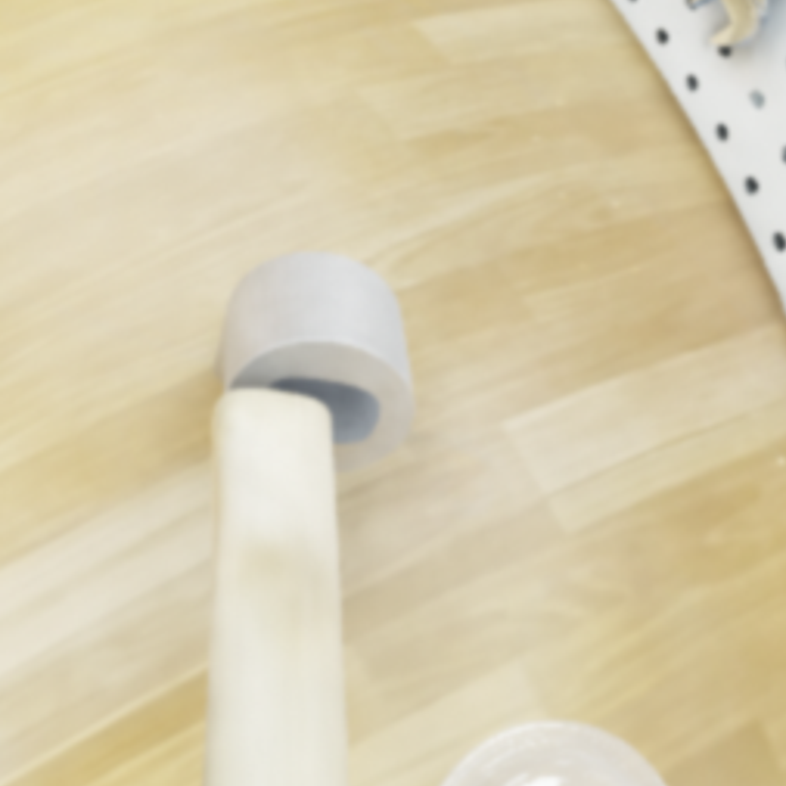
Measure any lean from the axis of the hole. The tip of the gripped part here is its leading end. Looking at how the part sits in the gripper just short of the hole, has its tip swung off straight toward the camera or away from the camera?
Its tip has swung 3° toward the camera.
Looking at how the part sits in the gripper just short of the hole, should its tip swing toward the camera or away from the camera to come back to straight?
Its tip should swing 3° away from the camera.
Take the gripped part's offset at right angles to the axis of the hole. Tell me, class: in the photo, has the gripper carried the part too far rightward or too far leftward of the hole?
It has carried it too far leftward.
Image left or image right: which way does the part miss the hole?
Image left
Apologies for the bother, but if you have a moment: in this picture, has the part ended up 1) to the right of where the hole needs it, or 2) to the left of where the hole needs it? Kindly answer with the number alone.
2
